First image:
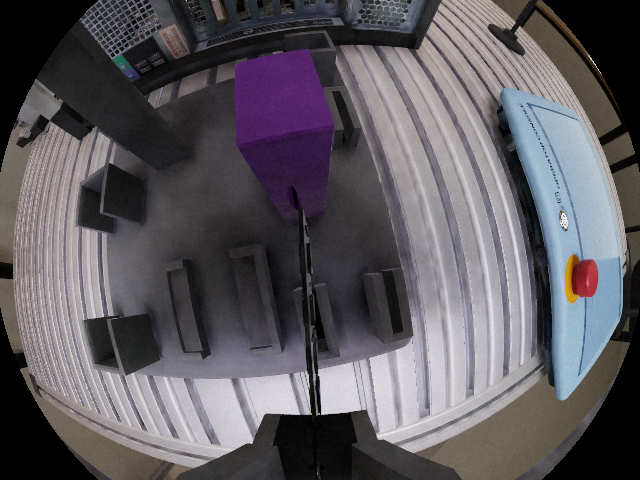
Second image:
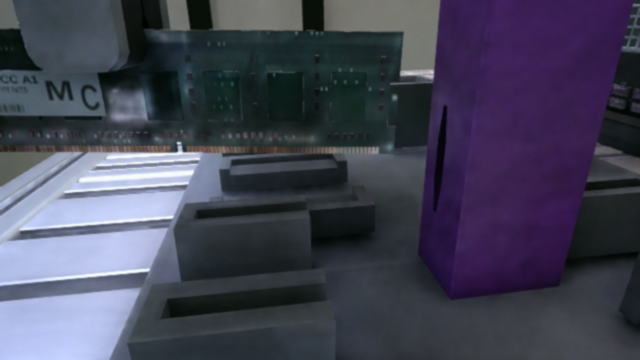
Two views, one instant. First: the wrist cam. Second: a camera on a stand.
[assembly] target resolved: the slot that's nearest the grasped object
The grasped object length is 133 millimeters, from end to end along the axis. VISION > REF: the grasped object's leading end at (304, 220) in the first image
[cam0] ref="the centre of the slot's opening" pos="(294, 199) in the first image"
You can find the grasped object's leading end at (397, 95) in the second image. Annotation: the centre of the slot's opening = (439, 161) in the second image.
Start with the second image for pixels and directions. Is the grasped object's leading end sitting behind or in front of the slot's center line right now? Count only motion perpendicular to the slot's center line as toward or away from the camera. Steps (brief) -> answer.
The second image: leading end at (397, 95), slot at (439, 161)
The first image: leading end at (304, 220), slot at (294, 199)
Let g be the gap along the axis, d the offset away from the second image's camera, and s the offset downward in the second image
s ≈ -17.3 mm
In the second image it looks 8.7 mm out along the axis: 0.9 g + 0.43 d + 0.04 s = 8.7
In the first image it looks 1.8 mm across the axis (right is positive): -0.95 d + 0.31 s = 1.8
Solving: g = 14.0 mm, d = -7.5 mm
=> in front

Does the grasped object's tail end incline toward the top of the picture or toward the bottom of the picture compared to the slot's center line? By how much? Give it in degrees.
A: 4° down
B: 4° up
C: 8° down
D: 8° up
B

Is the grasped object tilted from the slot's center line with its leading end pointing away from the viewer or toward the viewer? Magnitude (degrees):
7° toward
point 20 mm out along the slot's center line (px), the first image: (303, 247)
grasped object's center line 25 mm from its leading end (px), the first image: (309, 301)
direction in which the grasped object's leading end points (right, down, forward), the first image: [-0.07, -0.98, 0.17]
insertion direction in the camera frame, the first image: [-0.20, -0.97, 0.13]
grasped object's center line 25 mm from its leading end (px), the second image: (294, 95)
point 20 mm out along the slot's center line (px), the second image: (368, 166)
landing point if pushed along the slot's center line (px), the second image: (451, 93)
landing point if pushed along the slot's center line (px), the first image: (296, 180)

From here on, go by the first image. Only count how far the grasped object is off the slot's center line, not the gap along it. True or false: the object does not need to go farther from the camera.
False

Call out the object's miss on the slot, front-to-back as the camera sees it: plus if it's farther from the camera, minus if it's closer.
-18.8 mm
